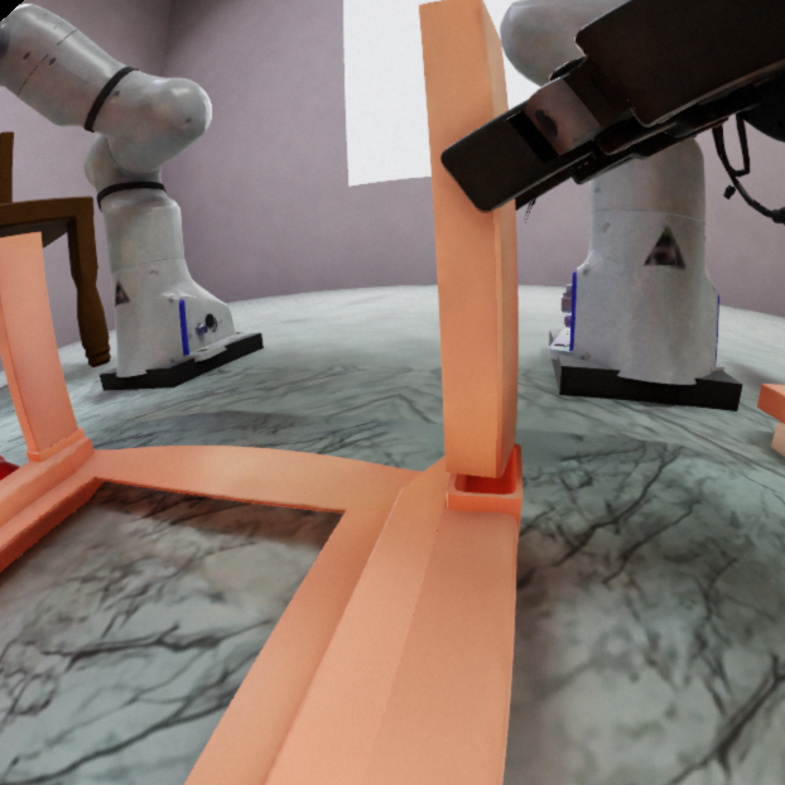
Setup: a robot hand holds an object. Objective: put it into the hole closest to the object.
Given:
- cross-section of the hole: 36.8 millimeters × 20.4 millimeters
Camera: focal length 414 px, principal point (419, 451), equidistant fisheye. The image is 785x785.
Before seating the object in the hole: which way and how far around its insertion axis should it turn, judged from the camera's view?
counterclockwise 9°

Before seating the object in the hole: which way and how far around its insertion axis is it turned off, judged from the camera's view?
clockwise 9°

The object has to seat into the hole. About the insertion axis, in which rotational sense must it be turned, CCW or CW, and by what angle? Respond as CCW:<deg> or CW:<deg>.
CCW:9

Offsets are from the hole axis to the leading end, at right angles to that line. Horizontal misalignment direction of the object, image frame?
left

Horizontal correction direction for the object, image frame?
right

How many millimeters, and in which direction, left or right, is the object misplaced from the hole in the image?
1.6 mm, left

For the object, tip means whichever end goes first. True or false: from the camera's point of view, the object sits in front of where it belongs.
False

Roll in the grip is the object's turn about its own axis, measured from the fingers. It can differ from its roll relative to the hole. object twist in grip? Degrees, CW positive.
+9°

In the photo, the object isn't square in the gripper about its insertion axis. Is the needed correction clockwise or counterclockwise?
Counterclockwise
